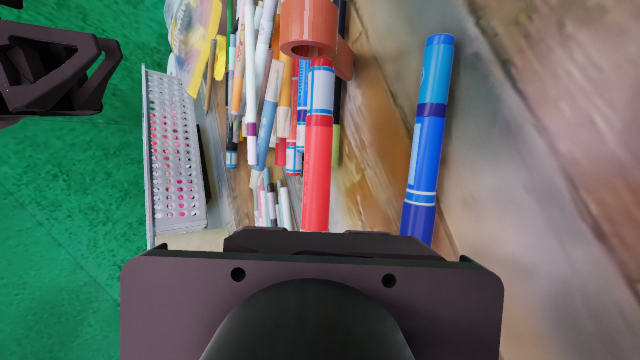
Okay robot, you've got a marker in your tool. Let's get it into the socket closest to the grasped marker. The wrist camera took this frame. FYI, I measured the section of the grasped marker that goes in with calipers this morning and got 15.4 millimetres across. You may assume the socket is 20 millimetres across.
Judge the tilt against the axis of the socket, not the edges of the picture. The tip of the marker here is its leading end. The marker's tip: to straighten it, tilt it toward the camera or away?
Toward, by 4°.
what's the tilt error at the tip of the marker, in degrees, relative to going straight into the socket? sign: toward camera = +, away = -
-4°
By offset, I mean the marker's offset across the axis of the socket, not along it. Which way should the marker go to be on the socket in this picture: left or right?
left
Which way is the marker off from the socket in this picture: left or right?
right
